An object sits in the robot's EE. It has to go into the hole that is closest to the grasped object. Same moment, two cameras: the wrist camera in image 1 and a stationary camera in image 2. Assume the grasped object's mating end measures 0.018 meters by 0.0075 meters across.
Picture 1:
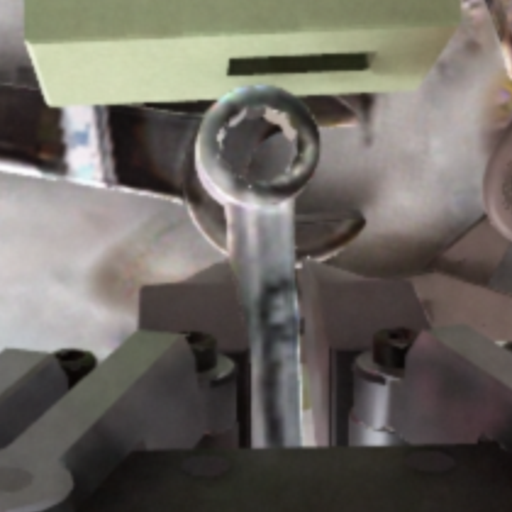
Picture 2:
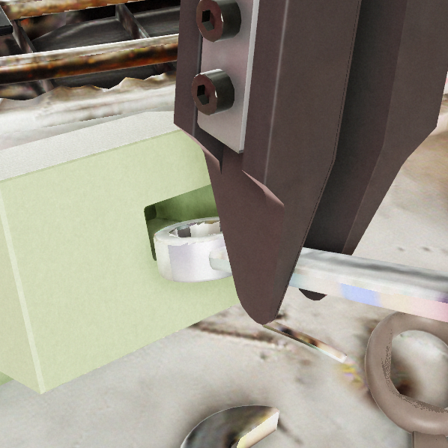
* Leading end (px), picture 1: [254, 89]
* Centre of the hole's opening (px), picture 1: [300, 64]
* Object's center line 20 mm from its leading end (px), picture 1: [262, 223]
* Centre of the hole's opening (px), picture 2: [191, 218]
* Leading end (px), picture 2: [175, 242]
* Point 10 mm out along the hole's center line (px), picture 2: [223, 223]
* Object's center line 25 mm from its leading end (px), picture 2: [263, 258]
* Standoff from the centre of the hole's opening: 3.0 mm
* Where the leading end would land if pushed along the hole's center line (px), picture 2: [166, 240]
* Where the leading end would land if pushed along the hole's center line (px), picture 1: [253, 70]
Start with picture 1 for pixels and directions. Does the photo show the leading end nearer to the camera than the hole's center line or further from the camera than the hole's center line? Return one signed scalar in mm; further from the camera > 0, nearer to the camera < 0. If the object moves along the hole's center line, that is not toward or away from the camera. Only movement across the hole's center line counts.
1.9
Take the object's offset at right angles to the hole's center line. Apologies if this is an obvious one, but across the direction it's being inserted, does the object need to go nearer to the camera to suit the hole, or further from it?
nearer
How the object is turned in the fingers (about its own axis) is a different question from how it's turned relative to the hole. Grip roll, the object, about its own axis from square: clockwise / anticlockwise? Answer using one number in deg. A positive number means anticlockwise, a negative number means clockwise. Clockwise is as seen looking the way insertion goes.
-3
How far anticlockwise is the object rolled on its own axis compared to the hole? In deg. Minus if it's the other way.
-3
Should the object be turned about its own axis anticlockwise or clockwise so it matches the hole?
Anticlockwise
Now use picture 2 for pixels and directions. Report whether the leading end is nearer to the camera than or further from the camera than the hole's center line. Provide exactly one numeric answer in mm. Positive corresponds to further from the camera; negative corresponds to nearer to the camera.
-5.2
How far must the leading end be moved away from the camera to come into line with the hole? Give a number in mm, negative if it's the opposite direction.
5.2
